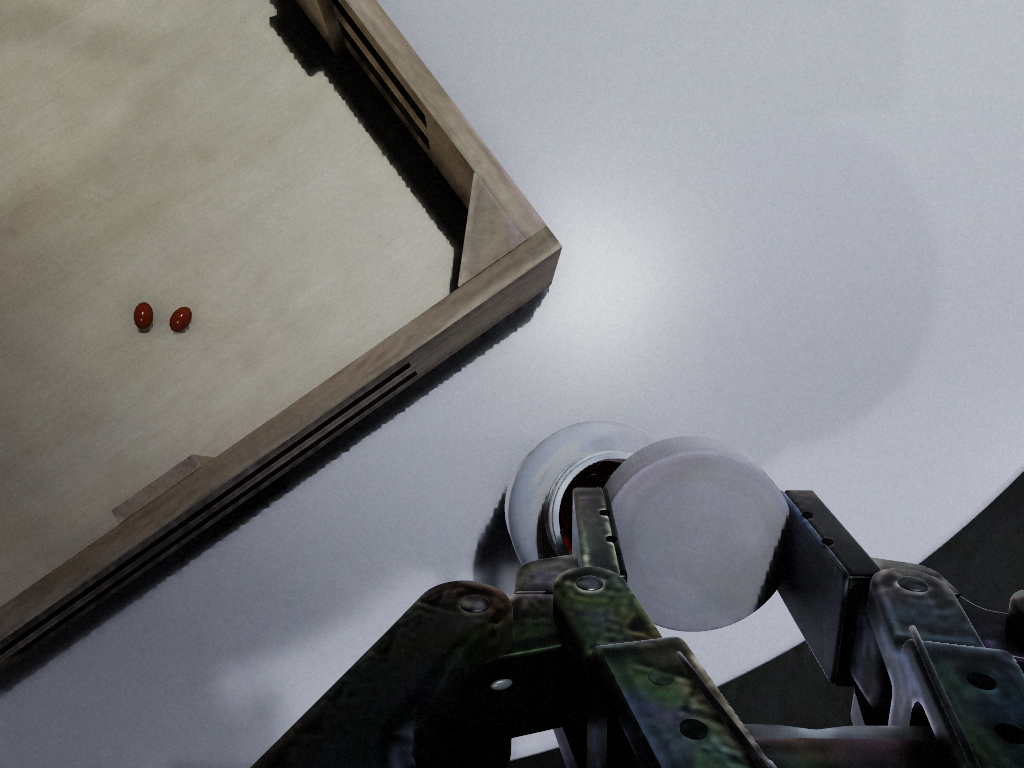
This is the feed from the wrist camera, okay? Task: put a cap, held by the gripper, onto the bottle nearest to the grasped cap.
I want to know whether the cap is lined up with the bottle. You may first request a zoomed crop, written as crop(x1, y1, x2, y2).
crop(530, 380, 870, 720)
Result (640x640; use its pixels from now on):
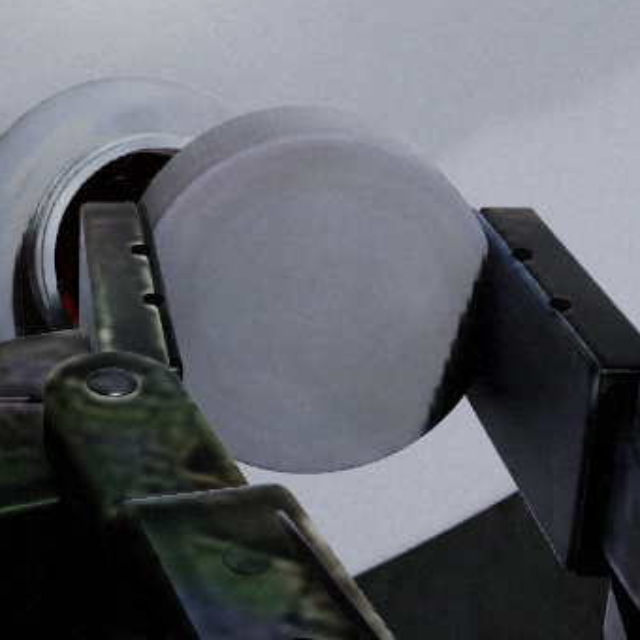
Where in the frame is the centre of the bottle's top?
[164, 259]
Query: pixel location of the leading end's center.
[294, 271]
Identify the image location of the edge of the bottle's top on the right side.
[288, 259]
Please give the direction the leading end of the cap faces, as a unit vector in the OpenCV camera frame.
[0.01, -0.21, 0.98]
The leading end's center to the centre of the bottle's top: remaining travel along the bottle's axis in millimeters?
Can't tell exactly from nearly end-on: probably 20 to 42 mm. A look from the side would settle it.
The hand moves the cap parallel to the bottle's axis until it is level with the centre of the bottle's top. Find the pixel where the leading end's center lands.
[227, 258]
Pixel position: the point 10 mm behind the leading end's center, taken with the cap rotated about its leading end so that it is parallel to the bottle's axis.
[317, 275]
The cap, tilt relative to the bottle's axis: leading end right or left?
Right
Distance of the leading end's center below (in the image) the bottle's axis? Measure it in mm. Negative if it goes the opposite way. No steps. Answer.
-0.2
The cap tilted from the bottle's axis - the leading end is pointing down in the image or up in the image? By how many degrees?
20° up
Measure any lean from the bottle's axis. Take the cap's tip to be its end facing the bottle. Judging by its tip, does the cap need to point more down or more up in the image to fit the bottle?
down
